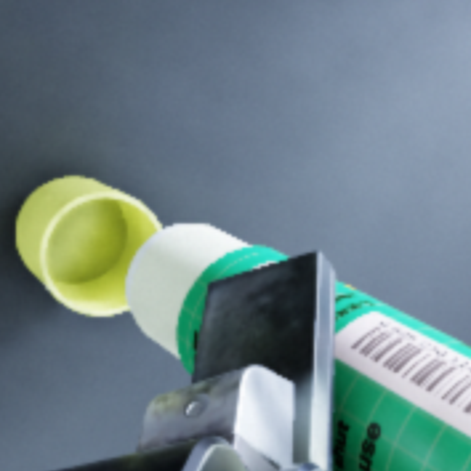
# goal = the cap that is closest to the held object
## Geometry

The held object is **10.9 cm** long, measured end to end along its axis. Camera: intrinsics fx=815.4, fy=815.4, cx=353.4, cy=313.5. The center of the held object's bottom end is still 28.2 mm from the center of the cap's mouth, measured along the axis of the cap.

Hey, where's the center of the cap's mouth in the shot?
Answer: (105, 255)
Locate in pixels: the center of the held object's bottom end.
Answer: (176, 278)
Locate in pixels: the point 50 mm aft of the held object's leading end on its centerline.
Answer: (325, 369)
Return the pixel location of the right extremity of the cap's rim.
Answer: (161, 247)
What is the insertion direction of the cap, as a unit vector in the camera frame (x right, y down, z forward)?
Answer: [-0.53, -0.27, 0.80]
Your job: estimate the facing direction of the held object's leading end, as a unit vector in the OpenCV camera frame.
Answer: [-0.67, -0.35, 0.65]
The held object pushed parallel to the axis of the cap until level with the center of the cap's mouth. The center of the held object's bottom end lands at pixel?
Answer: (134, 251)
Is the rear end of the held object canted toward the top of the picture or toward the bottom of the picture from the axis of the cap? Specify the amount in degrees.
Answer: Down, 7.2°
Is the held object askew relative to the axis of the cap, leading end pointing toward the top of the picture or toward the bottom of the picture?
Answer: Up
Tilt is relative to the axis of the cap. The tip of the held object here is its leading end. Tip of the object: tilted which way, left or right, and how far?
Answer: 10.1° to the left
